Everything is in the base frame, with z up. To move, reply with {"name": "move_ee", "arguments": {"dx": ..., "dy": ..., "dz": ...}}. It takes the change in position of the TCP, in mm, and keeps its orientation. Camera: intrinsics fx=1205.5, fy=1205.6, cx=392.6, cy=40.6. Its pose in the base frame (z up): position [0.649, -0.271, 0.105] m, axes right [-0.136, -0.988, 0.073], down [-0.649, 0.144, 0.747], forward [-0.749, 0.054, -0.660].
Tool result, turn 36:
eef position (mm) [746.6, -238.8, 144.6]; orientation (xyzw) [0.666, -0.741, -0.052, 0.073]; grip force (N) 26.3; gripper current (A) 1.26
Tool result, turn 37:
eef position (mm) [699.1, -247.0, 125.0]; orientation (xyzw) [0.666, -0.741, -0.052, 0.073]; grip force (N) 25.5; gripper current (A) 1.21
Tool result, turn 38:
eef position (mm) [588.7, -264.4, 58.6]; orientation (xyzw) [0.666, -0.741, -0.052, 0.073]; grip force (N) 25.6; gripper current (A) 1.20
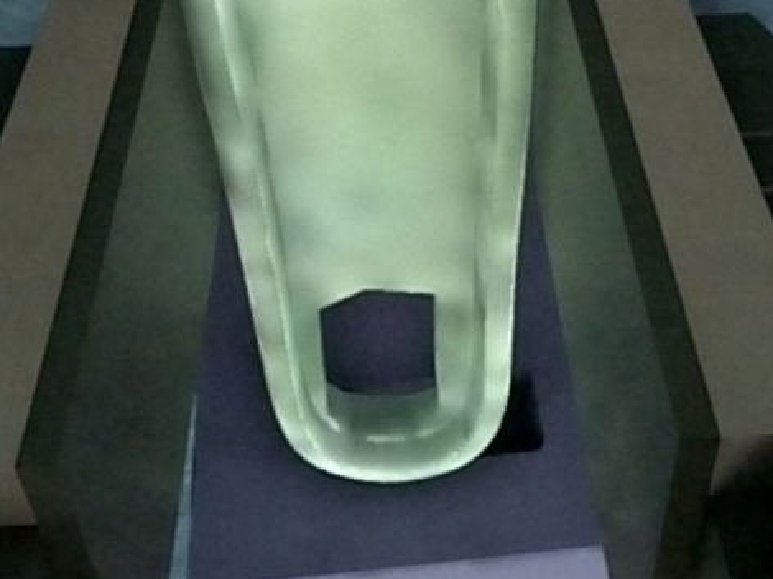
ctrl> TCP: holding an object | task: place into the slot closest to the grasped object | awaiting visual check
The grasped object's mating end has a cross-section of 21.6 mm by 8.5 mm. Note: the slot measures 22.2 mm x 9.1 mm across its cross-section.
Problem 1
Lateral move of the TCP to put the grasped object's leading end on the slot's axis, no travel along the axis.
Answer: {"name": "move_ee", "arguments": {"dx": 0.0, "dy": -4.0, "dz": -3.2}}
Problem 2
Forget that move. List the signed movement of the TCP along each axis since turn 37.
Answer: [-110.4, -17.4, -66.4]
